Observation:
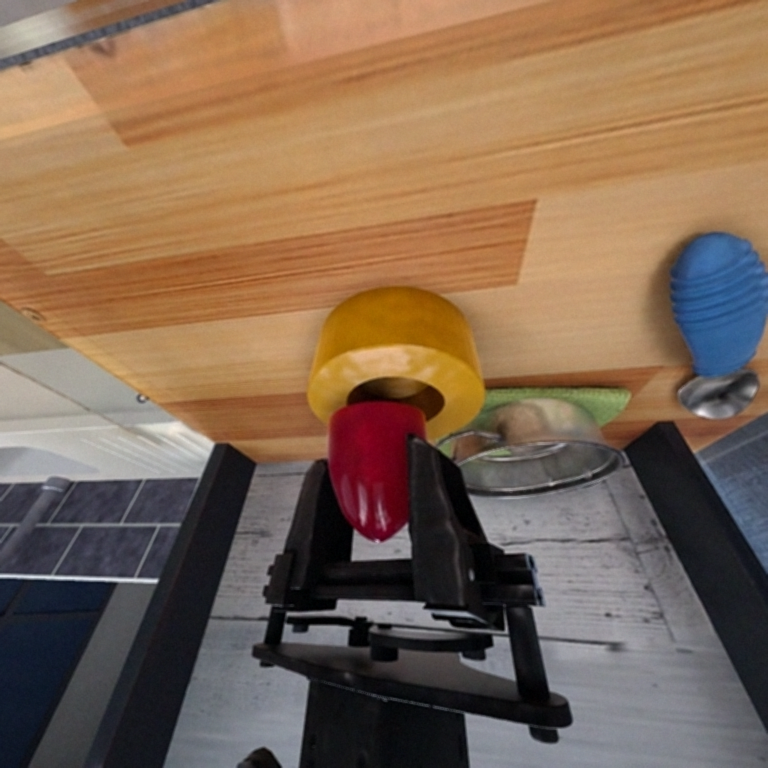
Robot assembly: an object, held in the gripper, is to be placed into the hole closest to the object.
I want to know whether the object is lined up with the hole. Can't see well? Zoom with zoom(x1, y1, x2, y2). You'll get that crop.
zoom(200, 280, 500, 580)
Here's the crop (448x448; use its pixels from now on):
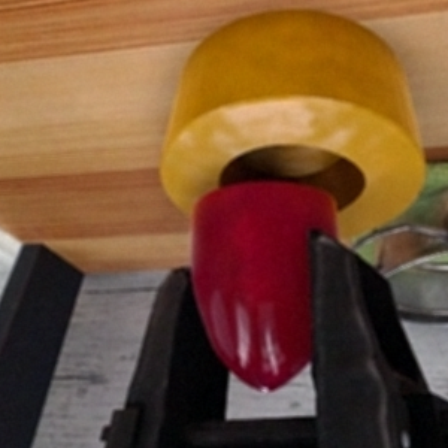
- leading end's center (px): (263, 211)
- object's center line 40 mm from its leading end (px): (270, 364)
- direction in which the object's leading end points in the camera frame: [-0.06, -0.87, 0.49]
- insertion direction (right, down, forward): [0.03, -0.80, 0.60]
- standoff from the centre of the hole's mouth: 6.1 mm
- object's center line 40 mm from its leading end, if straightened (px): (256, 361)
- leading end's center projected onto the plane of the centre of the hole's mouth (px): (264, 194)
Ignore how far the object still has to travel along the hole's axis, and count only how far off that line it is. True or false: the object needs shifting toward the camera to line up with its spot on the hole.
True
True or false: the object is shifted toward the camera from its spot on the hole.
False
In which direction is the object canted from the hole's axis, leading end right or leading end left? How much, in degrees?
left, 5°
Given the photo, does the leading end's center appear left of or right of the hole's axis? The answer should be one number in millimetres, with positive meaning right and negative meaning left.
-7.9
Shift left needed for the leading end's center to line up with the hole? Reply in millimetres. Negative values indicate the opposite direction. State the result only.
-7.9
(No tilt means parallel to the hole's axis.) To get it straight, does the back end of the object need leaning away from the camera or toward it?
Toward the camera
